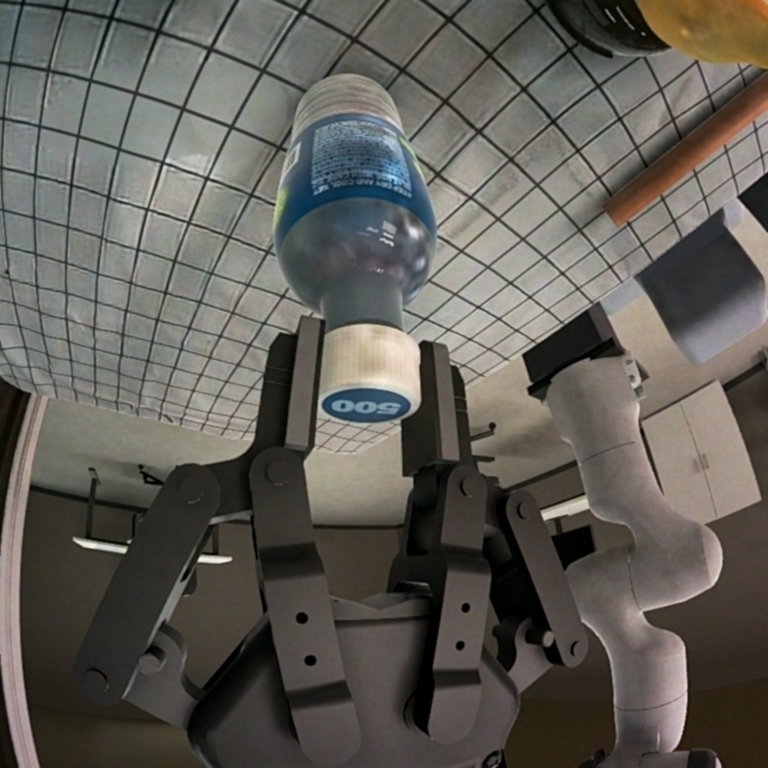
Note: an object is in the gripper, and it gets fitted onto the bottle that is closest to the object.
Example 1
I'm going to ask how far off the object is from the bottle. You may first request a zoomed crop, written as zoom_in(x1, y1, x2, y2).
zoom_in(290, 290, 450, 450)
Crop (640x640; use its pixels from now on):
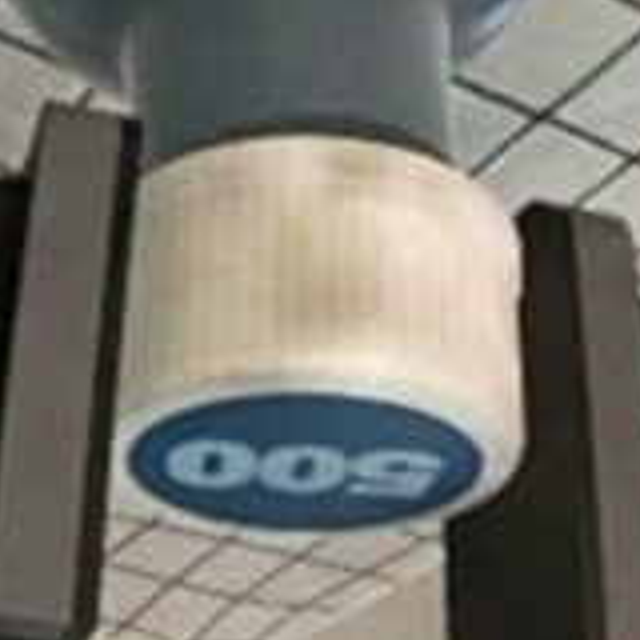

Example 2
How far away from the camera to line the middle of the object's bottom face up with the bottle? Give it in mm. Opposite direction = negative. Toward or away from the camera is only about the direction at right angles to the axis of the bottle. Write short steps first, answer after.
Leading end at (307, 256), bottle at (299, 219)
Gap along the axis ≈ 3.2 mm
Pushed straight on, it lands at (303, 221)
Its miss has a component of 1.9 px away from the camera
Scale that way ≈ 7.69 px/mm
Offset = 1.9 / 7.69 = 0.2 mm
=> -0.2

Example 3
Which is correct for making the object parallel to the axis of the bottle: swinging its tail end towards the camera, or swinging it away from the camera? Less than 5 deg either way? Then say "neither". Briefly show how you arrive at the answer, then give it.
If it were straight, the object would be seen about 56° from end-on
It's seen about 59° from end-on
Its tail end leans 59 - 56 = 3° away from the camera, so its leading end points towards the camera
=> neither

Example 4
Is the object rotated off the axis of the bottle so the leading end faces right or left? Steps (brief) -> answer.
Leading end at (307, 256)
10 mm back along its center line: (305, 377)
If it were straight, that would be at (318, 373)
The difference has a component of 12.9 px left
At about 14.1 px/mm, that's 12.9 / 14.1 = 0.9 mm
Its tail end leans asin(0.9 / 10) = 5° that way, so its leading end points right
=> Right
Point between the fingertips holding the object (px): (306, 291)
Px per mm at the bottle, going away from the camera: 7.7
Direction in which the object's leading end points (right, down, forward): [-0.01, -0.90, 0.44]
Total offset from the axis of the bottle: 0.4 mm
